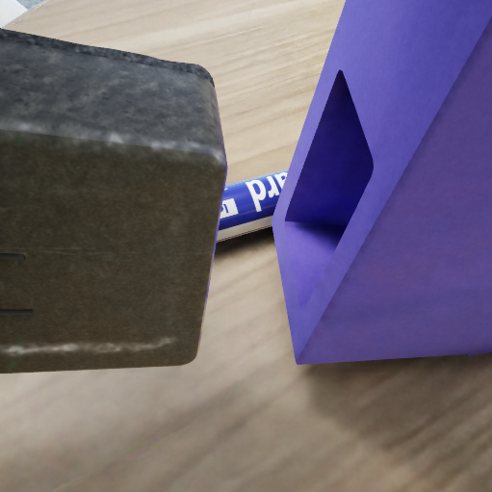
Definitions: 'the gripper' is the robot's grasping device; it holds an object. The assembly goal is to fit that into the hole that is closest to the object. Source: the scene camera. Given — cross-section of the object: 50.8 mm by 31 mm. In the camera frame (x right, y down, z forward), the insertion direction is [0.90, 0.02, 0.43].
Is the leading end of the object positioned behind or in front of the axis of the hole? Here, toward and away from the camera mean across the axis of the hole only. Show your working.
Leading end at (206, 225), hole at (319, 200)
Gap along the axis ≈ 27.6 mm
Pushed straight in, it lands at (340, 233)
Its miss has a component of 23.3 px toward the viewer
Scale that way ≈ 1.56 px/mm
Offset = 23.3 / 1.56 = 14.9 mm
Answer: in front

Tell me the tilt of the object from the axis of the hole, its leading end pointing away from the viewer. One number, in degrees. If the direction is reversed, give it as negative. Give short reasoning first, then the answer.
Leading end at (206, 225)
30 mm back along its center line: (19, 214)
If it were straight, that would be at (18, 215)
The difference has a component of 0.8 px away from the viewer
At about 1.19 px/mm, that's 0.8 / 1.19 = 0.7 mm
Its tail end leans asin(0.7 / 30) = 1° that way, so its leading end points toward the viewer
Answer: -1

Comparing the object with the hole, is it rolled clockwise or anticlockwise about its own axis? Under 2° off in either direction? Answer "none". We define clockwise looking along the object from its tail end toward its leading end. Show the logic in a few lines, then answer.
Across its leading end, its midline runs from (195, 310) to (223, 108)
Matched to the hole, that would run from (194, 295) to (225, 124)
So it's rolled about 10° anticlockwise
Answer: anticlockwise
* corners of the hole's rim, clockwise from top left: (340, 63), (376, 169), (301, 315), (283, 220)
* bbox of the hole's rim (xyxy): [283, 63, 376, 315]
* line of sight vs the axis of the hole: 71°
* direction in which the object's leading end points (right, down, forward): [0.91, 0.03, 0.41]
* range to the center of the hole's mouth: 12.3 cm
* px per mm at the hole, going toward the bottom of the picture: 4.2
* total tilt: 1°
